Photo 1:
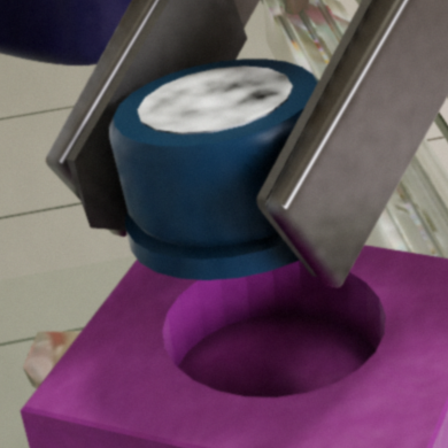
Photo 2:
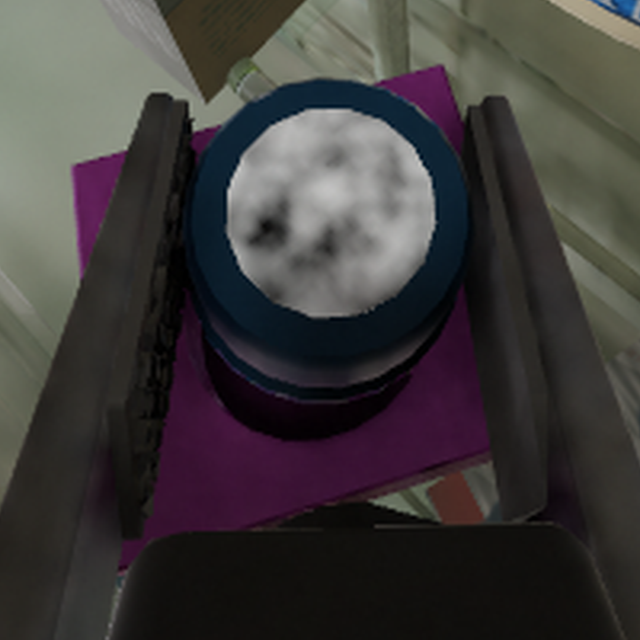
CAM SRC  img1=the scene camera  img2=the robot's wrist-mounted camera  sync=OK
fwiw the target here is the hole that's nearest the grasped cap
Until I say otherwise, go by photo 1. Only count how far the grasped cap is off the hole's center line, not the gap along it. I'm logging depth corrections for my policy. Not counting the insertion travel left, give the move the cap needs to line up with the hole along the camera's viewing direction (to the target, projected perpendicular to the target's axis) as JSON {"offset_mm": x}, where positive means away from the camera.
{"offset_mm": -2.5}
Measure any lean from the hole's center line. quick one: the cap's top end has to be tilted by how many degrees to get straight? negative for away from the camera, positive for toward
+6°
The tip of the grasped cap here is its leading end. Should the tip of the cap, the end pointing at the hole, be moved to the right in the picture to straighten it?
No
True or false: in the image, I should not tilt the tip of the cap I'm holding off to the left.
False
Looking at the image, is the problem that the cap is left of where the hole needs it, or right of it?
It's left of it.
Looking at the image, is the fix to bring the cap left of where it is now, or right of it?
The fix is to bring it right.
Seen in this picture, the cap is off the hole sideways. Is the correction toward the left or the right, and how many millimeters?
Toward the right, 4.8 mm
